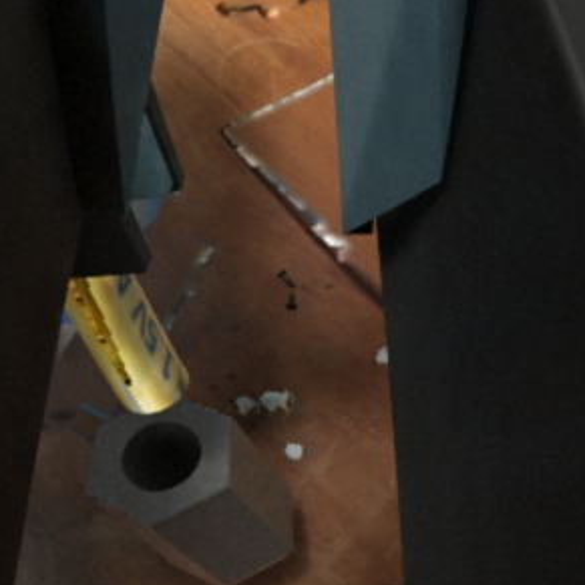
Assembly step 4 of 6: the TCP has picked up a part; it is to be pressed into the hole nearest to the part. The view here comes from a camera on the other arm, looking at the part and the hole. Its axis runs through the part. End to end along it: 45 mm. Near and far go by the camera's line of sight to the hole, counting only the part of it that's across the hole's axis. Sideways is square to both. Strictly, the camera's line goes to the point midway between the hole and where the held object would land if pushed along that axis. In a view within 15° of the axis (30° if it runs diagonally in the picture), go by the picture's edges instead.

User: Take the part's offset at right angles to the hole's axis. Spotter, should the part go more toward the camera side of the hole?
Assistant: No
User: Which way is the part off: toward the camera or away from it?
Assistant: Toward the camera, 6.7 mm.
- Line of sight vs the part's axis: 49.8 degrees
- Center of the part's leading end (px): (153, 389)
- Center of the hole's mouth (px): (158, 456)
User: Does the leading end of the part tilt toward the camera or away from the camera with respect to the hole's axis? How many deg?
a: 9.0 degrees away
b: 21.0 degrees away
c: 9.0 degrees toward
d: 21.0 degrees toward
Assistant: c
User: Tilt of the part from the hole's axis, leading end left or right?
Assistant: Left
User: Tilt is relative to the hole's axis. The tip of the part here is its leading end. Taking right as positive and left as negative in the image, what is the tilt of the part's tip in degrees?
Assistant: -6.2°
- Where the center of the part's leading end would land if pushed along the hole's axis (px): (207, 453)
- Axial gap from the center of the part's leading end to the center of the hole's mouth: 28.2 mm
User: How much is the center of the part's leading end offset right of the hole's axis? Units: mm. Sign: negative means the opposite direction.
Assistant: 8.3
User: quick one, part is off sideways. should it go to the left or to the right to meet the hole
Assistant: to the left
